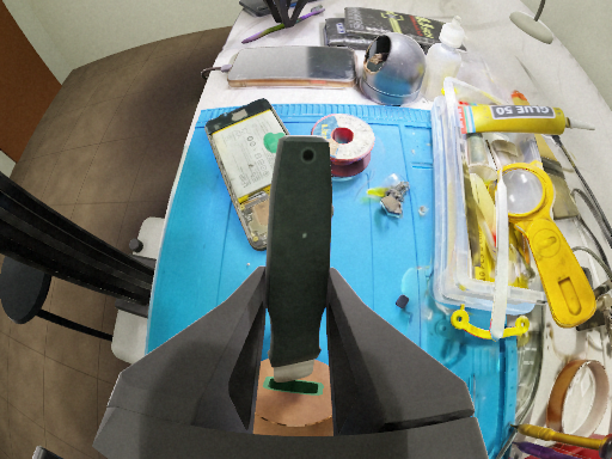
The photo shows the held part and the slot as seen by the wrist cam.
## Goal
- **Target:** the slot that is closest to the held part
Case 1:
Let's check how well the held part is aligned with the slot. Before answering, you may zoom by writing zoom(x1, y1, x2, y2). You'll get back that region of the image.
zoom(180, 190, 400, 410)
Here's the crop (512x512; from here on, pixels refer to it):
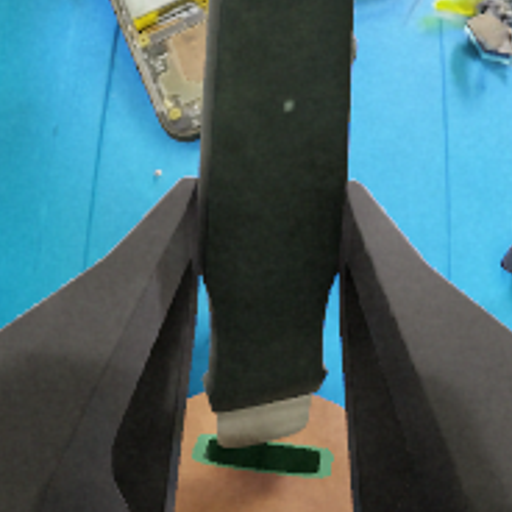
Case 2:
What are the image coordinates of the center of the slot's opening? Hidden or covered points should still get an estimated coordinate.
[262, 456]
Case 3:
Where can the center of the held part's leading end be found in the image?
[263, 442]
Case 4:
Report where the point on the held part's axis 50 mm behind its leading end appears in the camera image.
[270, 276]
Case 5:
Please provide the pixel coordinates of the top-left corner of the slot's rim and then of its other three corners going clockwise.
[210, 435], [321, 449], [318, 476], [201, 461]
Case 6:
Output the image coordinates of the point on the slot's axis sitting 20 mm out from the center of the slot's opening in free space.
[266, 391]
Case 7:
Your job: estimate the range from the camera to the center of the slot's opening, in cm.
16.3 cm
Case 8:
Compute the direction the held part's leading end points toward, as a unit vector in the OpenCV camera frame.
[-0.05, 0.92, 0.38]
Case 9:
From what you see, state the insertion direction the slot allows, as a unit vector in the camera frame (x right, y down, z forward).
[-0.06, 0.98, 0.20]
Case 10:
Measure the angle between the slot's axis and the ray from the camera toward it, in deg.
47°
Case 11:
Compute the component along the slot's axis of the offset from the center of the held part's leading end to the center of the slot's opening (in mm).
5.1 mm
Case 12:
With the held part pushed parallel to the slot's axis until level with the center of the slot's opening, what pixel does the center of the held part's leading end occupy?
[262, 457]
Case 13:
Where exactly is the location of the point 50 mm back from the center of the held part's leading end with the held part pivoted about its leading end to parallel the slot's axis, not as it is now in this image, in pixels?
[273, 250]
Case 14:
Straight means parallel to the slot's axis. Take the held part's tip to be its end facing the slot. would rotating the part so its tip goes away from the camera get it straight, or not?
no
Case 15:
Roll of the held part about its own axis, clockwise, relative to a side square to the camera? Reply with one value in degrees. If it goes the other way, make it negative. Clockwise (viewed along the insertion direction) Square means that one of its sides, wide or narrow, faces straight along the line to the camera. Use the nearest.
-19
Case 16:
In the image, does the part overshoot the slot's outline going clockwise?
No.
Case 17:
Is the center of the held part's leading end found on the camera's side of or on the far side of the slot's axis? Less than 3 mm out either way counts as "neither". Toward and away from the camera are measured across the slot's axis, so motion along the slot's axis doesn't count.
neither
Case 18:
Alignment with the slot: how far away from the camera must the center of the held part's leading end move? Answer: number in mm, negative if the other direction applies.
0.6
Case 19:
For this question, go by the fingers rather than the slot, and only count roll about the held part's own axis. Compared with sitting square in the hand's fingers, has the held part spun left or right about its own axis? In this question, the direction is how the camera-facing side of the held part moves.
right
